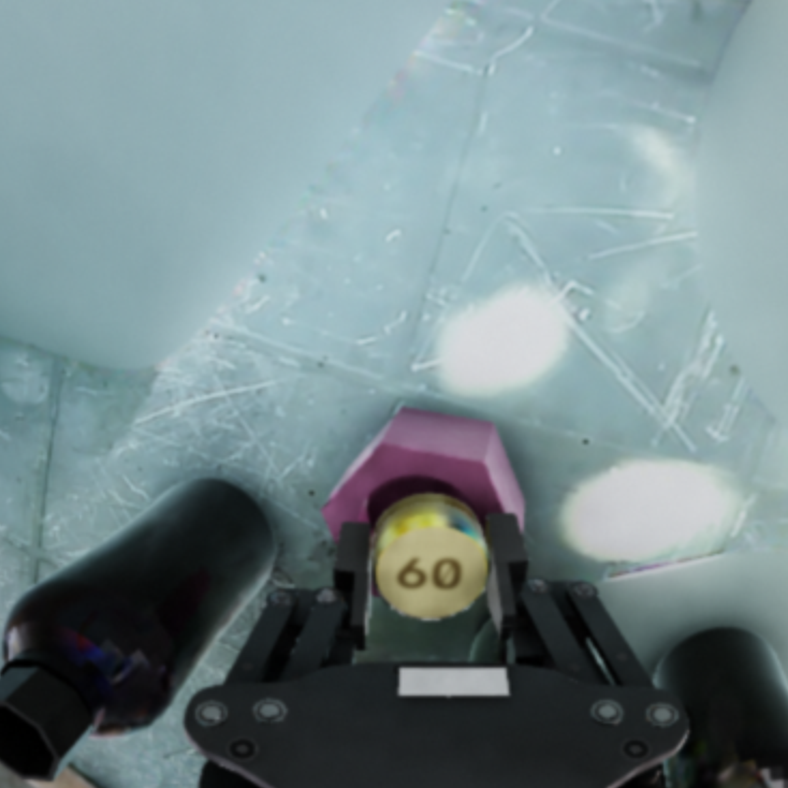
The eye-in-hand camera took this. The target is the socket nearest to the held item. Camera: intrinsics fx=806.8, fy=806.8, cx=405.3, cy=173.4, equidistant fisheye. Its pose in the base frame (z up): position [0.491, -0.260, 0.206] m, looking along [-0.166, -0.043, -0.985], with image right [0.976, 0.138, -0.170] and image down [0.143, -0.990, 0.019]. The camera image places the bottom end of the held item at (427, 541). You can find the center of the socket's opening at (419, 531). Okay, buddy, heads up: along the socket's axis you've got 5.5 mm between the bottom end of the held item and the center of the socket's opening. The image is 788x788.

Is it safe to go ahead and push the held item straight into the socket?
No. Tilt the held item's rear end 10° left and 3° to the far side, pivoting on its leading end. Move the held item 0.003 m left. Then slide it straight in.
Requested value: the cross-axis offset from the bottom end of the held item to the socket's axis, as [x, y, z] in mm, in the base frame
[-3.1, -0.5, 0.0]
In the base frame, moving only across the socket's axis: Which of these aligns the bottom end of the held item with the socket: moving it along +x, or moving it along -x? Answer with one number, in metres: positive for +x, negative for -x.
-0.003
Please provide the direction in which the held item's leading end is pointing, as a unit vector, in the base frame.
[-0.17, -0.03, -0.98]
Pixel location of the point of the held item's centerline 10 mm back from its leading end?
(429, 559)
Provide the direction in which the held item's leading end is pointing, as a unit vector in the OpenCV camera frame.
[-0.01, -0.01, 1.00]
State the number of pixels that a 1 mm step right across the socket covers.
3.8
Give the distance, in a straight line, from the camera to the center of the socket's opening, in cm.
21.8 cm
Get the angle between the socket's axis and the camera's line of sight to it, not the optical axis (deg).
28
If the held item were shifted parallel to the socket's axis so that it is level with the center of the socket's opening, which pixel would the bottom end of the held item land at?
(430, 532)
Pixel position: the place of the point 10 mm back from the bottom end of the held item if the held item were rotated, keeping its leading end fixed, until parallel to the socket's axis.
(421, 559)
